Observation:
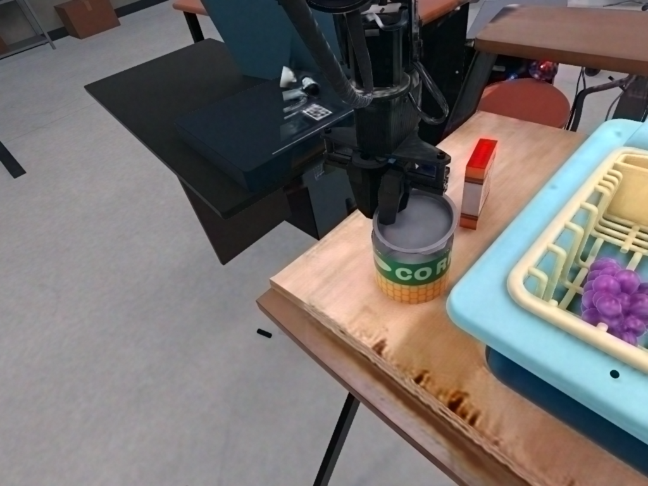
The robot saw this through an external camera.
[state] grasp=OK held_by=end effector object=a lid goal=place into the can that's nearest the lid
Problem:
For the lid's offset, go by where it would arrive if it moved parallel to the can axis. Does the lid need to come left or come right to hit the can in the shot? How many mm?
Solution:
Left, 2.2 mm

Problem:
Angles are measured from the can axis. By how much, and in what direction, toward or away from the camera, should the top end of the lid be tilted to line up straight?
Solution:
10° away from the camera

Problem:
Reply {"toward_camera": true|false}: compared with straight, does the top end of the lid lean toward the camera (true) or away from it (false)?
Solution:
{"toward_camera": true}

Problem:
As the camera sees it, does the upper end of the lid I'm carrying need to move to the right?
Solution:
Yes
